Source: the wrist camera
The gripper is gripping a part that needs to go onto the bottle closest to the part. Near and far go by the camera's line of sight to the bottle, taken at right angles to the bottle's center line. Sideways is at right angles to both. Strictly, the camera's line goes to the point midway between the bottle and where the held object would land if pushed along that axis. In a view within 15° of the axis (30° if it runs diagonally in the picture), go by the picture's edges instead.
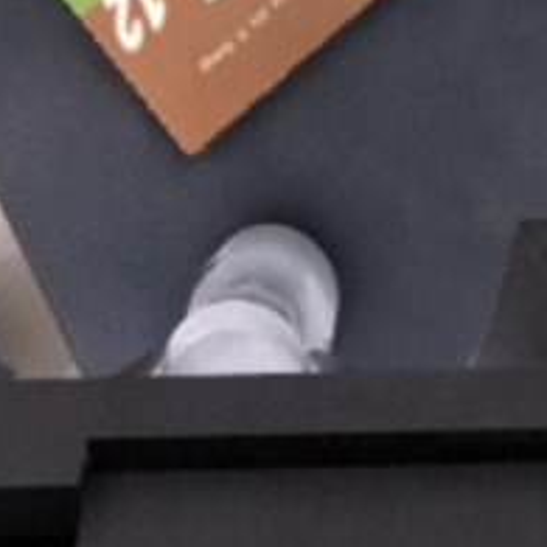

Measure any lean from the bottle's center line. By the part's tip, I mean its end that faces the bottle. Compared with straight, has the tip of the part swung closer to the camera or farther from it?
closer

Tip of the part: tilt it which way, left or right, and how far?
13.5° to the right
